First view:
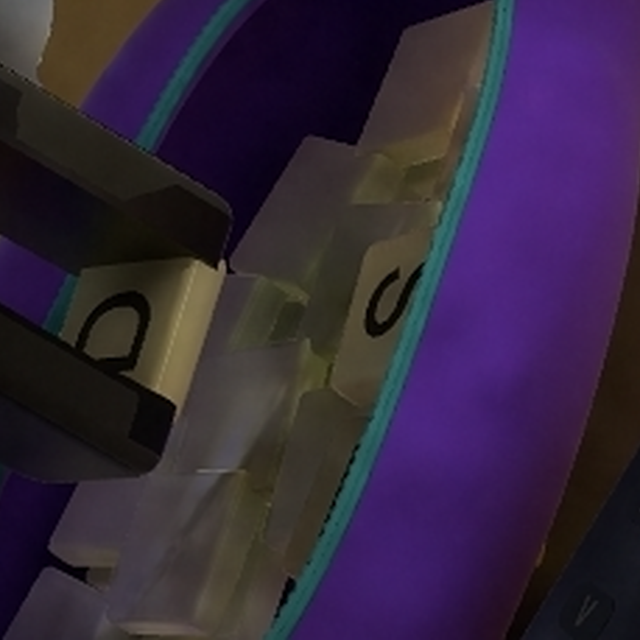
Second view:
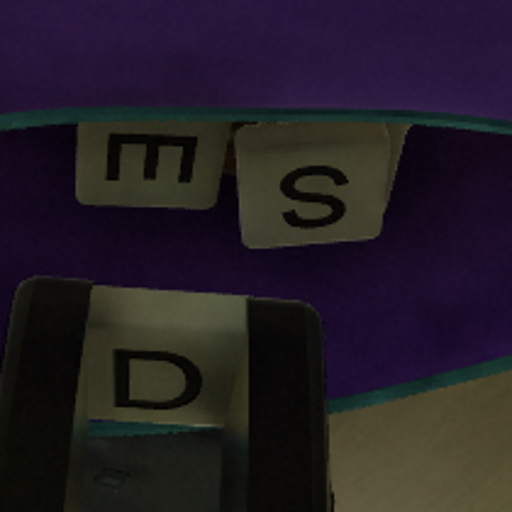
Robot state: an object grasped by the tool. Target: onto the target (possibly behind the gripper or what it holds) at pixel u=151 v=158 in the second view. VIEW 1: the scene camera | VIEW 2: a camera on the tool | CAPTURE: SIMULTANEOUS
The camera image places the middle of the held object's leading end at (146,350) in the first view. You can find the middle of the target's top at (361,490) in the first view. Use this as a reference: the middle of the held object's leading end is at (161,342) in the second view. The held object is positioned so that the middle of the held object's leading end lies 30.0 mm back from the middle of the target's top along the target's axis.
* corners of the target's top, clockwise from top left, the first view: (336,413), (451,407), (386,571), (272,571)
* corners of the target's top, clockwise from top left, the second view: (78,96), (236,103), (216,213), (74,208)
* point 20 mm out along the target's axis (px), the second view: (156,278)
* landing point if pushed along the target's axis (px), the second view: (152,148)
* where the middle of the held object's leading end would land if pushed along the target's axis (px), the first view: (351,490)

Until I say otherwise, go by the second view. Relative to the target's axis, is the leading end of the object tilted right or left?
right

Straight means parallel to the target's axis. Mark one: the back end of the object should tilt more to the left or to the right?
right

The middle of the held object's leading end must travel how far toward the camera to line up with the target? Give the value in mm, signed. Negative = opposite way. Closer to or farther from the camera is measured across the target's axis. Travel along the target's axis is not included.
-1.6

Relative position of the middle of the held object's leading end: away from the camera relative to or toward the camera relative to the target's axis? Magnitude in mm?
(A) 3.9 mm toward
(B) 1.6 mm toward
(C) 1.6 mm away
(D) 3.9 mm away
B

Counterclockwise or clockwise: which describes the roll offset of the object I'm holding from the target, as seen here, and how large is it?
Counterclockwise, 2°.

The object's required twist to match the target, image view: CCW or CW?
CW

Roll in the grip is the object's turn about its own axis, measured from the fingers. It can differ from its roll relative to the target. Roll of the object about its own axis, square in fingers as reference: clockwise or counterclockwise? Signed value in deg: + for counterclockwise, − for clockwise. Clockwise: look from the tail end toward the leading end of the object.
1

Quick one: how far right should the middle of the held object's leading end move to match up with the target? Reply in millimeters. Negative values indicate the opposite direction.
-0.2

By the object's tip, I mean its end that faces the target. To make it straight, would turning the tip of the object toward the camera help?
No

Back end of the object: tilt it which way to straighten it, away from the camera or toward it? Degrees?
Toward the camera, 2°

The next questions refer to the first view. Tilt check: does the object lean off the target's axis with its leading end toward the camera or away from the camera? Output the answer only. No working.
away

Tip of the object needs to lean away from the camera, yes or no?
No
